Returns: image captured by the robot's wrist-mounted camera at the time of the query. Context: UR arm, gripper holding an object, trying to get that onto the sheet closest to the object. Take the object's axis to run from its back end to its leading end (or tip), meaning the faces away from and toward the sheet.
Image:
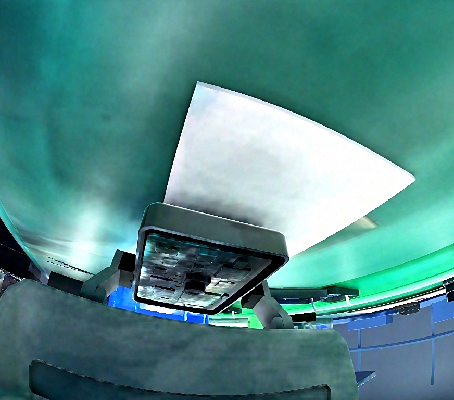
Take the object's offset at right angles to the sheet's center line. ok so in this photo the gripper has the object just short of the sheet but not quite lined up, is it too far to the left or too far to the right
too far to the left
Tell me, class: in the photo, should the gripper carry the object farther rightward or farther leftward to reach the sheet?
It should carry it farther rightward.
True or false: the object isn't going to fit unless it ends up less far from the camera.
False
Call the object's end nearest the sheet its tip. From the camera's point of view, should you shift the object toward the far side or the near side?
The far side
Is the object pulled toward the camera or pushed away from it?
pulled
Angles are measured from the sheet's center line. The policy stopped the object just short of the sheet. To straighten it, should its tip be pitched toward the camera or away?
Its tip should be pitched toward the camera.
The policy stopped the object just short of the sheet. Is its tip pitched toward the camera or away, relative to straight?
Its tip is pitched away from the camera.
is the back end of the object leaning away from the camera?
no
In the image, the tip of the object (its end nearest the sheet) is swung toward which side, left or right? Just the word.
left
